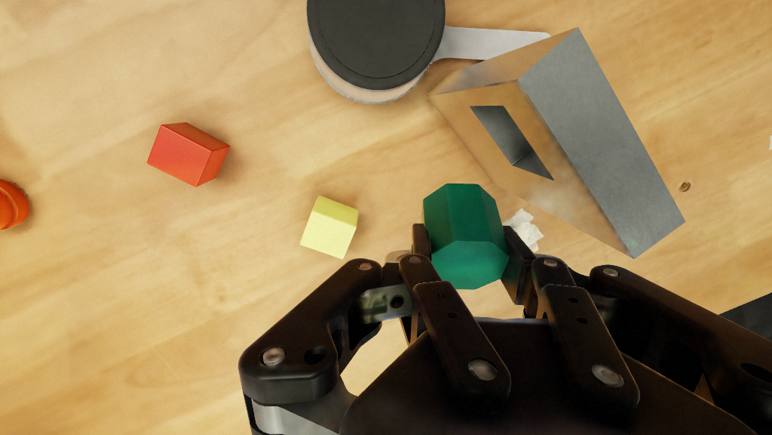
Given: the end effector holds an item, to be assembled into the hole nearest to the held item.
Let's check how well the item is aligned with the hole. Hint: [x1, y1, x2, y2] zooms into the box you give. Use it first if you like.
[290, 0, 660, 370]
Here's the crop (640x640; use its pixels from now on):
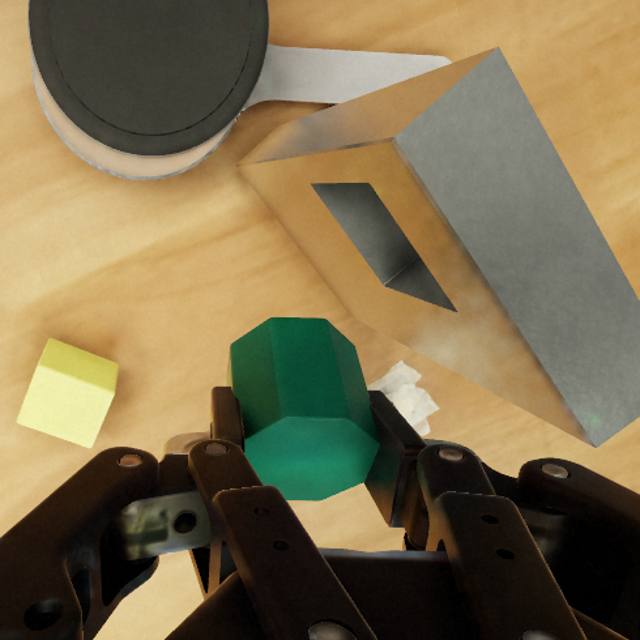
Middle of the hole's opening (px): [377, 242]
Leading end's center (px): [353, 378]
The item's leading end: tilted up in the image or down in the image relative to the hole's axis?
Down
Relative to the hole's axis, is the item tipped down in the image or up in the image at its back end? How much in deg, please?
8° up
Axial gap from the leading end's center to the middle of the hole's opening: 29 mm
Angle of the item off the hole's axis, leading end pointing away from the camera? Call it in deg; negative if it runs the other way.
-24
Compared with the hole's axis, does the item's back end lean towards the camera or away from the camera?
Away
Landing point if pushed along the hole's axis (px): [442, 306]
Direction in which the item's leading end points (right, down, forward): [0.69, -0.48, -0.54]
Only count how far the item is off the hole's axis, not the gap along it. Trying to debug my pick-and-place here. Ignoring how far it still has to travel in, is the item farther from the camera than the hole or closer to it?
Closer
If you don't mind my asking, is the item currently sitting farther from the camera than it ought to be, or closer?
closer
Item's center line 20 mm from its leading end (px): [292, 411]
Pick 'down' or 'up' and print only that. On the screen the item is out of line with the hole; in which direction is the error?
down
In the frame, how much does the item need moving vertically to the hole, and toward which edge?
24 mm, toward the top edge
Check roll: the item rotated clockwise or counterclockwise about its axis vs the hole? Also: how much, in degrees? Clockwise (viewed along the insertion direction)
16° clockwise
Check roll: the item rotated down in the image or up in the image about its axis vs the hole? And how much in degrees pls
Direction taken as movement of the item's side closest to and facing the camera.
16° down
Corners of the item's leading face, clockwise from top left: [322, 313], [358, 347], [387, 450], [346, 416]
